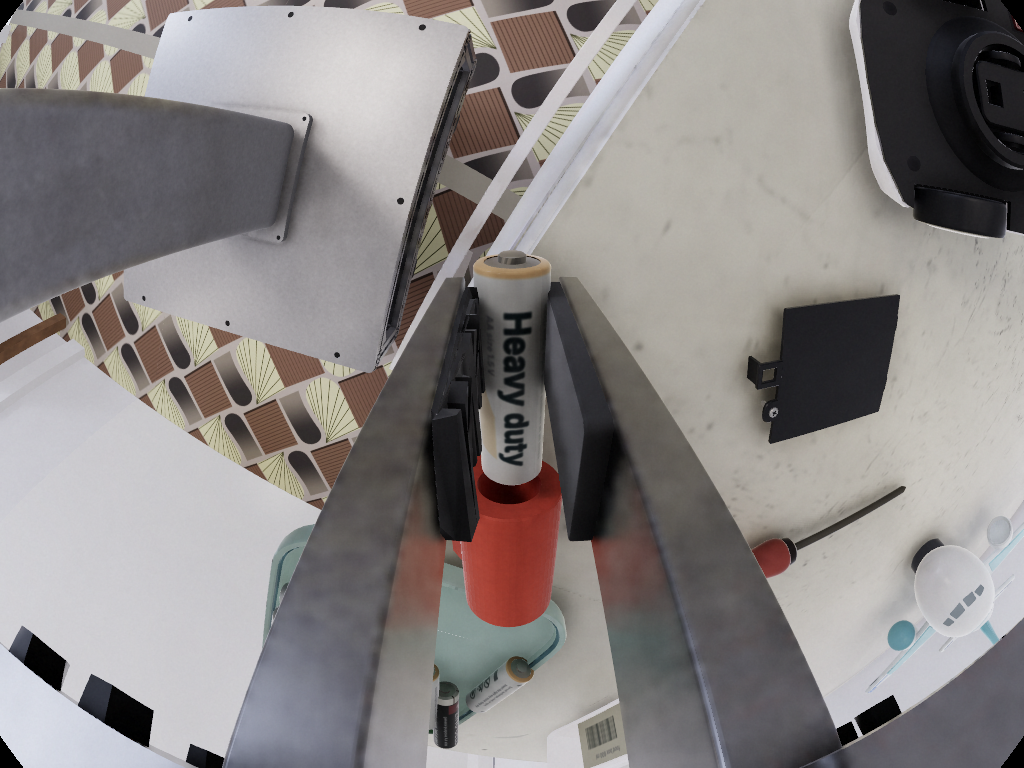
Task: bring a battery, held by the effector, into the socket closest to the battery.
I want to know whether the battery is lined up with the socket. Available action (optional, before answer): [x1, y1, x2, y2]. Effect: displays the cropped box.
[360, 220, 700, 560]
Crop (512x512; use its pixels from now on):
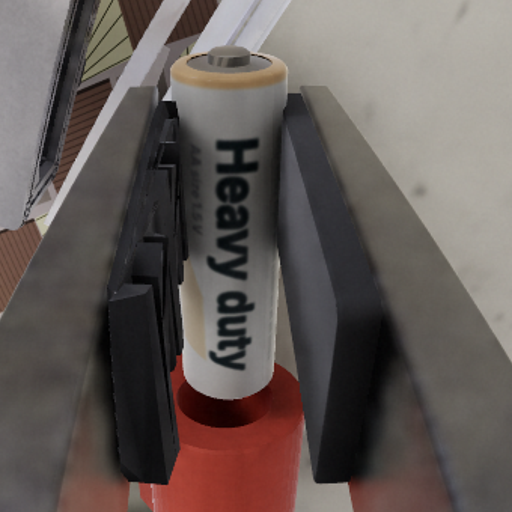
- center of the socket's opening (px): (224, 396)
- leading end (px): (228, 371)
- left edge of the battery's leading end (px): (183, 371)
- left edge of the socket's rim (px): (176, 395)
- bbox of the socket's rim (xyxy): [176, 368, 273, 428]
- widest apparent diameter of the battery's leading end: 90 px
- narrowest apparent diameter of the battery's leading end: 59 px
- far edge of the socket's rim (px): (225, 368)
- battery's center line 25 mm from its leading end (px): (228, 234)
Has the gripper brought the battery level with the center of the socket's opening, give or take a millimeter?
no
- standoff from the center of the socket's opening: 5 mm
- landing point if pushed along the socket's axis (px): (228, 397)
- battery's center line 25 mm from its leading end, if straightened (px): (230, 226)
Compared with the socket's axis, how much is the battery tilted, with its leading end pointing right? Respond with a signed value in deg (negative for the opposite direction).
0
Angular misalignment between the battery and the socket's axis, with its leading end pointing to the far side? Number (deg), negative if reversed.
+5
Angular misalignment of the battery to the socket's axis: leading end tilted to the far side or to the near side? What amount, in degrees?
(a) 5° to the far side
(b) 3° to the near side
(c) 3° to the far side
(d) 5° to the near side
a
